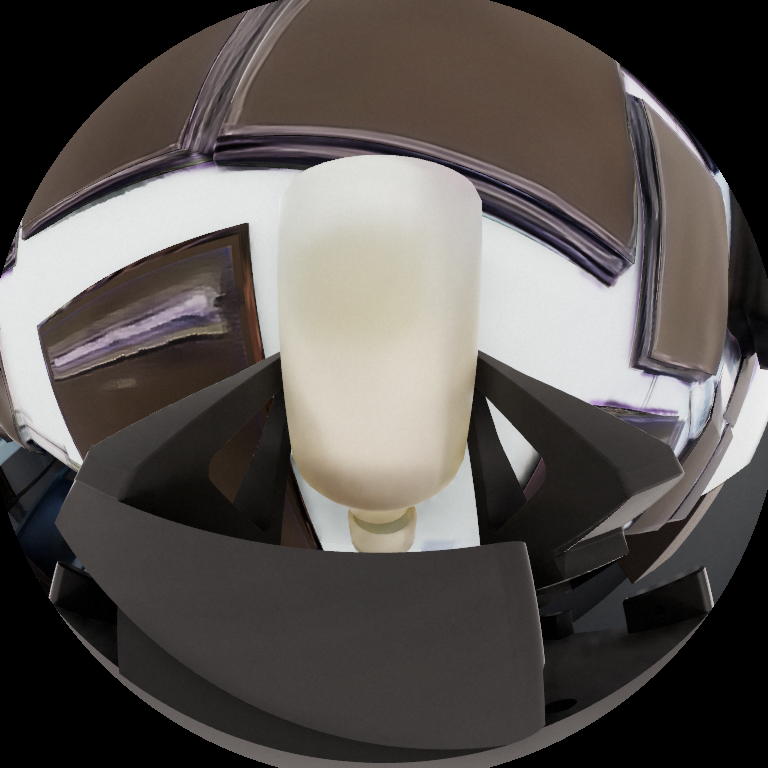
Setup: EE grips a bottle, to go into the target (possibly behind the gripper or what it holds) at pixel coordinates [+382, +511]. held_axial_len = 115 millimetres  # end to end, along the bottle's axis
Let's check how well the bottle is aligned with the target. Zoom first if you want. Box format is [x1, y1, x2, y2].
[190, 260, 520, 590]
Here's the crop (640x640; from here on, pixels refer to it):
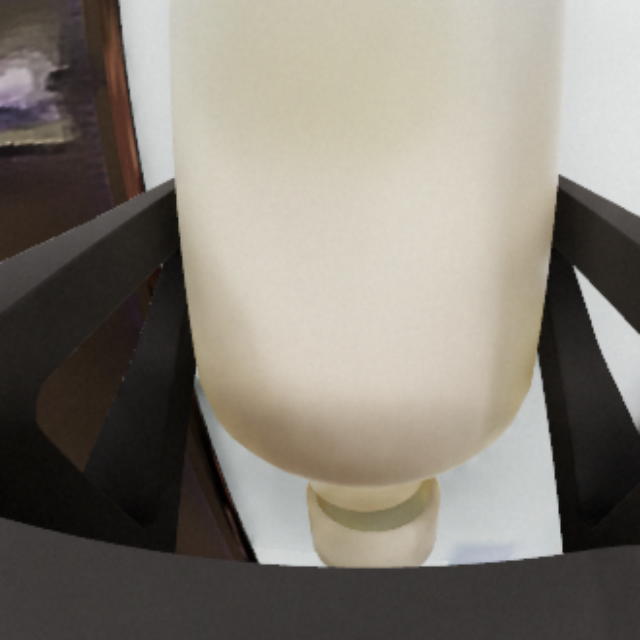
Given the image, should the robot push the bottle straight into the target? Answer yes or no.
No. Shift the bottle 1.8 mm to the right. Then slide it straight in.
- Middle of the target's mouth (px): (373, 487)
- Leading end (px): (365, 468)
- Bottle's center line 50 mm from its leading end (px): (366, 256)
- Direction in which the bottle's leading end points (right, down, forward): [-0.01, 0.94, 0.34]
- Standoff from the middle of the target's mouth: 6.0 mm
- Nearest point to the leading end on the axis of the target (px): (373, 468)
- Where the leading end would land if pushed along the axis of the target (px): (365, 486)
